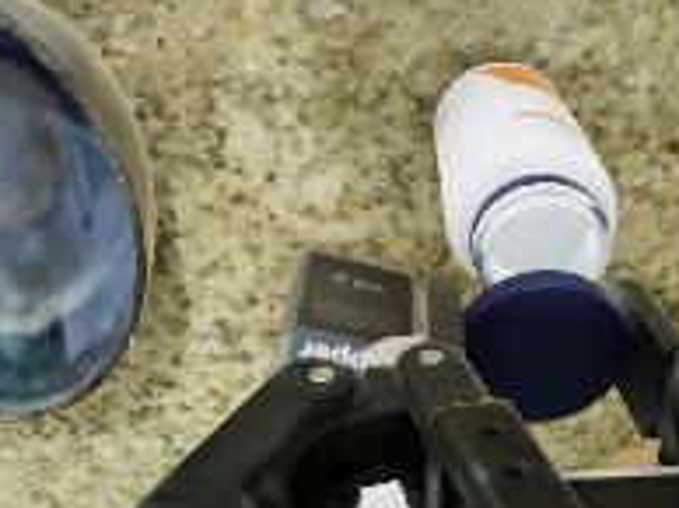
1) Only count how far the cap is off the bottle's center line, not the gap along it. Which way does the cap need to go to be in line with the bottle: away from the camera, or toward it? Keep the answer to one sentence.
It needs to go away from the camera.
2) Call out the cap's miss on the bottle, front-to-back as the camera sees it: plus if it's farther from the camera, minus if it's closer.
-2 mm
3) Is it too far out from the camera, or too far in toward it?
Too far in toward the camera, 2 mm.
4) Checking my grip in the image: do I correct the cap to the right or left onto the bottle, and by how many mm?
Right, 7 mm
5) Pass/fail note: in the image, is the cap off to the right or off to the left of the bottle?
Off to the left
